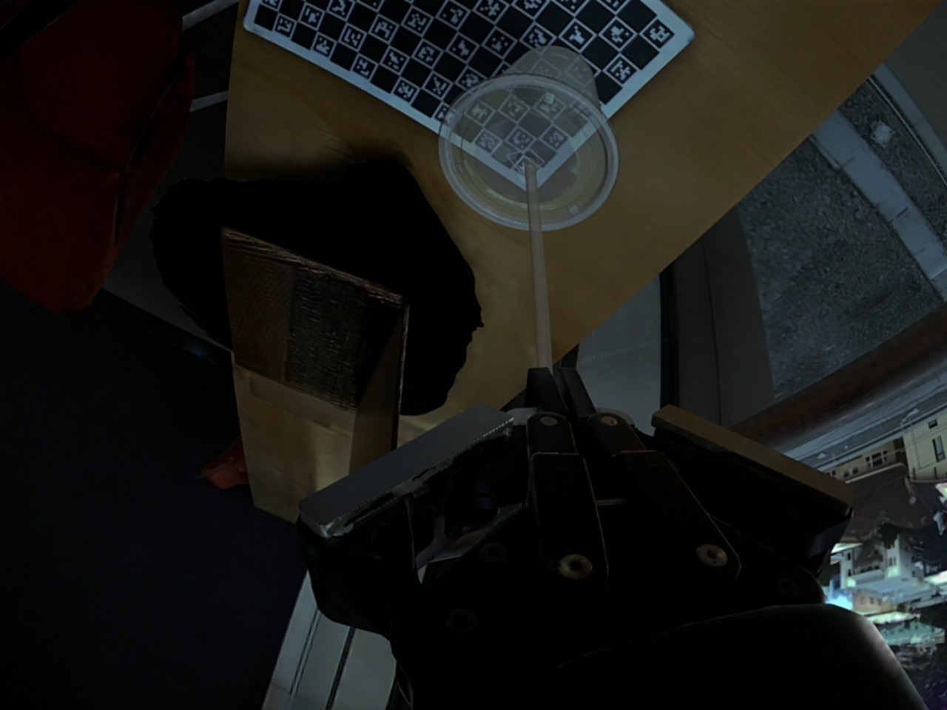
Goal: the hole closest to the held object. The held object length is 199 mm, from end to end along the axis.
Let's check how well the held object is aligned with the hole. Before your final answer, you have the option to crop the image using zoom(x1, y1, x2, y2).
zoom(490, 120, 590, 220)
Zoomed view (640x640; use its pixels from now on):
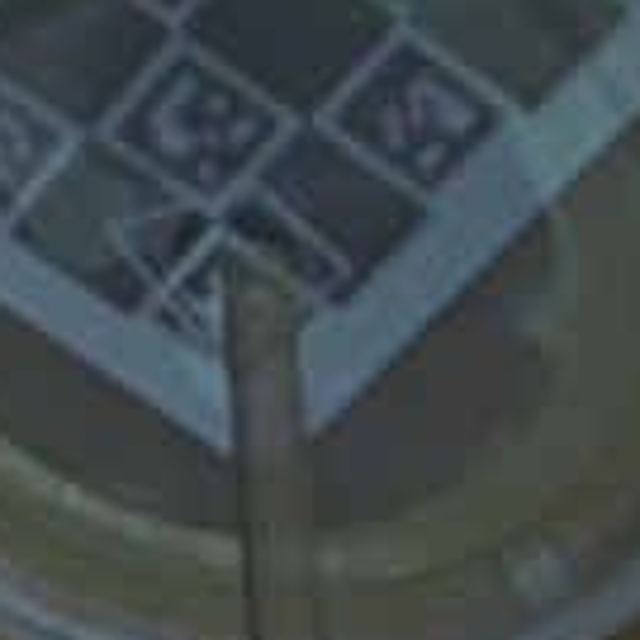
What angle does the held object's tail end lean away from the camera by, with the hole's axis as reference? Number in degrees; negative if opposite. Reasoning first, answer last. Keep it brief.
Leading end at (254, 270)
30 mm back along its center line: (276, 508)
If it were straight, that would be at (198, 465)
The difference has a component of 25.7 px away from the camera
At about 10.37 px/mm, that's 25.7 / 10.37 = 2.5 mm
Its tail end leans asin(2.5 / 30) = 5° that way, so its leading end points towards the camera
=> 5
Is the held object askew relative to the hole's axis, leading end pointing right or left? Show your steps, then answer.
Leading end at (254, 270)
30 mm back along its center line: (276, 508)
If it were straight, that would be at (198, 465)
The difference has a component of 87.4 px right
At about 13.04 px/mm, that's 87.4 / 13.04 = 6.7 mm
Its tail end leans asin(6.7 / 30) = 13° that way, so its leading end points left
=> Left
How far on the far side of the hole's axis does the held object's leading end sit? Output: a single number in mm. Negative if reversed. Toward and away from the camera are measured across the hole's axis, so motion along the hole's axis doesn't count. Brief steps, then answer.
Leading end at (254, 270), hole at (218, 272)
Gap along the axis ≈ 2.8 mm
Pushed straight in, it lands at (259, 253)
Its miss has a component of 29.4 px towards the camera
Scale that way ≈ 9.76 px/mm
Offset = 29.4 / 9.76 = 3.0 mm
=> -3.0
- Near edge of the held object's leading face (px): (263, 243)
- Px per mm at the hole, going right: 11.8
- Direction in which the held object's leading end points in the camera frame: [0.02, -0.88, 0.47]
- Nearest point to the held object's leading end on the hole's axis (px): (213, 289)
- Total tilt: 14°
